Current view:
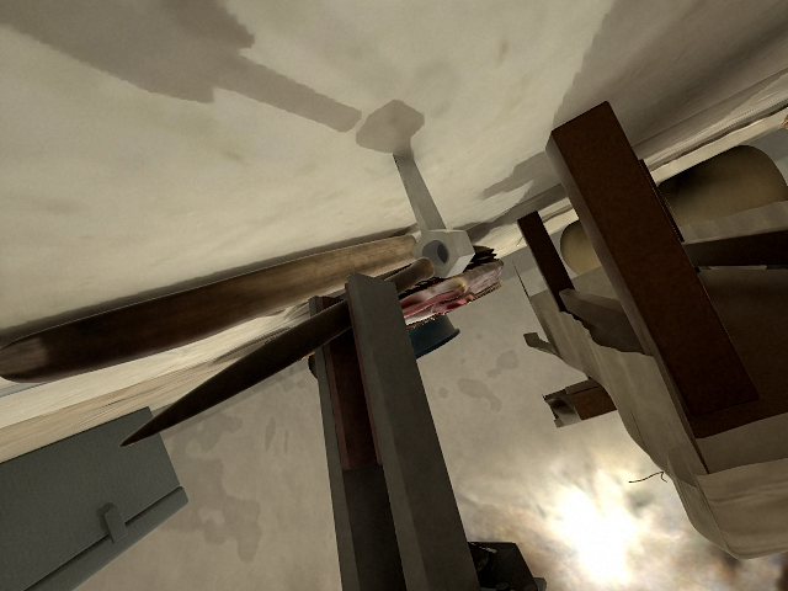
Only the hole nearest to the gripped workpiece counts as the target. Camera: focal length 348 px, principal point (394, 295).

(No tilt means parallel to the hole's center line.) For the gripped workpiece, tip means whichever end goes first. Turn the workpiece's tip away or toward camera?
toward

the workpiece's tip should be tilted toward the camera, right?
yes

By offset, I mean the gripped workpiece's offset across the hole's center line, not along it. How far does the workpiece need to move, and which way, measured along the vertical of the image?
5.6 mm toward the top

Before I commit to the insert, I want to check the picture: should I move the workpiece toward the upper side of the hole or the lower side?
Move it toward the upper side in the picture.

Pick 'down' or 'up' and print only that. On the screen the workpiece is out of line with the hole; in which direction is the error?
down

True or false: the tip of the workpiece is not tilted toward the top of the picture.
False

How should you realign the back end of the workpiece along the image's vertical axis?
Tilt it up

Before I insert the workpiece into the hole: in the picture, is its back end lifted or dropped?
Dropped

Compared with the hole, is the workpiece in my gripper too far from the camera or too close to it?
It's too far from the camera.

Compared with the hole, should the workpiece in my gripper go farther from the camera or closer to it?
It should go closer to the camera.
